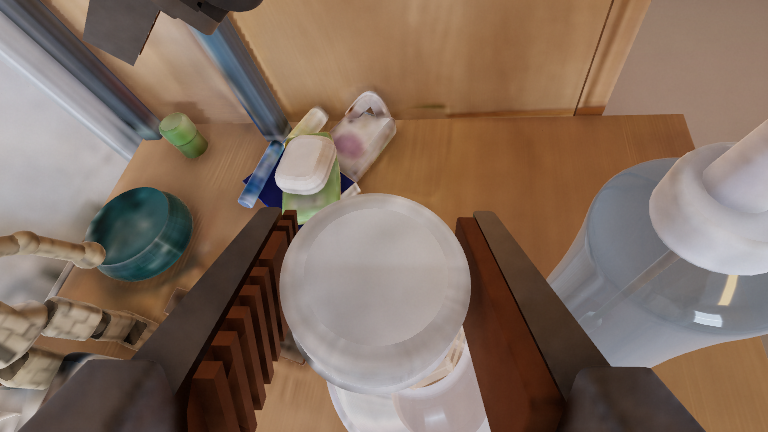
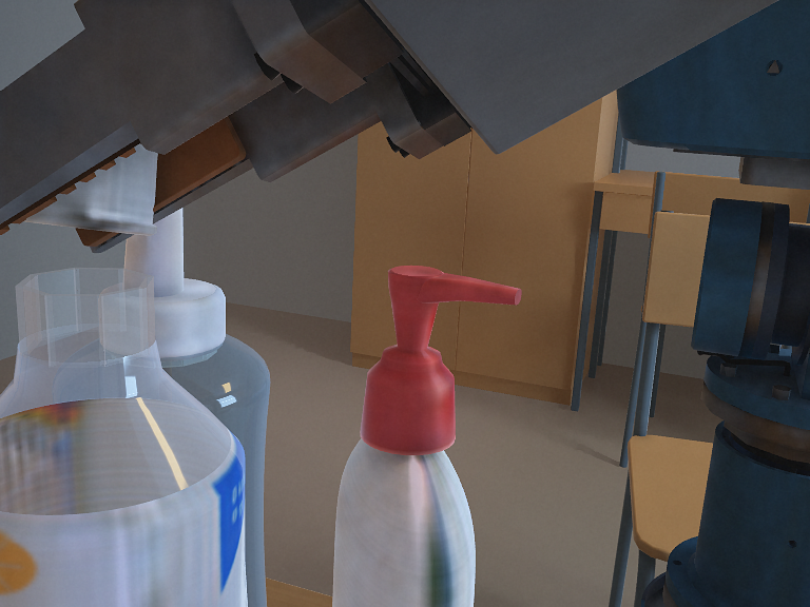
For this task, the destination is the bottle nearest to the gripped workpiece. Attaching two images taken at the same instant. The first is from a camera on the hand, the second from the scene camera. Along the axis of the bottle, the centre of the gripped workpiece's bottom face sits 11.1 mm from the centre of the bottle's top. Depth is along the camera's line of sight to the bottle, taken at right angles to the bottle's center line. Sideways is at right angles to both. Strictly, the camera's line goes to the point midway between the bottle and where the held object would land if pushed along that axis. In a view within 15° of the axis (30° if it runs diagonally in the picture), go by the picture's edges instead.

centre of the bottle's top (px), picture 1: (405, 318)
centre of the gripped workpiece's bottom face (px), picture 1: (374, 303)
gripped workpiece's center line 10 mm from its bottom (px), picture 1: (375, 286)
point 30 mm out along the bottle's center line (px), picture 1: (377, 263)
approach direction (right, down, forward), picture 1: [0.18, 0.49, 0.85]
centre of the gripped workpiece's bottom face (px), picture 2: (69, 226)
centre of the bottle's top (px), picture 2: (87, 281)
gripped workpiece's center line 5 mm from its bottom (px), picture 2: (71, 198)
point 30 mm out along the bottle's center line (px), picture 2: (79, 118)
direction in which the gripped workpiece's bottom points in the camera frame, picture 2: [-0.12, 0.99, 0.05]
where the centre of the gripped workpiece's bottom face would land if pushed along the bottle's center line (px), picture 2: (72, 285)
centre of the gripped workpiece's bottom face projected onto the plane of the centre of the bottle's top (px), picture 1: (385, 318)
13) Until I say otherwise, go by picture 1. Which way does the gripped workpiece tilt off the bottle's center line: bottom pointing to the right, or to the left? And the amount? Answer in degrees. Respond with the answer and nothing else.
9.8° left
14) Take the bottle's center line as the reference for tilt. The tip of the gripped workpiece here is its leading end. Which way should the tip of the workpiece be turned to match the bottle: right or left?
Right
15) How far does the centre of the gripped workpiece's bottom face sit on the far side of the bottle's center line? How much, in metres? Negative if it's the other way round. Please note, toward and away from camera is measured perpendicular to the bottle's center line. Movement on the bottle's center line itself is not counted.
+0.0023
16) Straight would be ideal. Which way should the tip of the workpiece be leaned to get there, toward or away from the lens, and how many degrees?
Toward the lens, 7.2°
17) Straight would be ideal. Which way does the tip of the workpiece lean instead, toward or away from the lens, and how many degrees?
Away from the lens, 7.2°
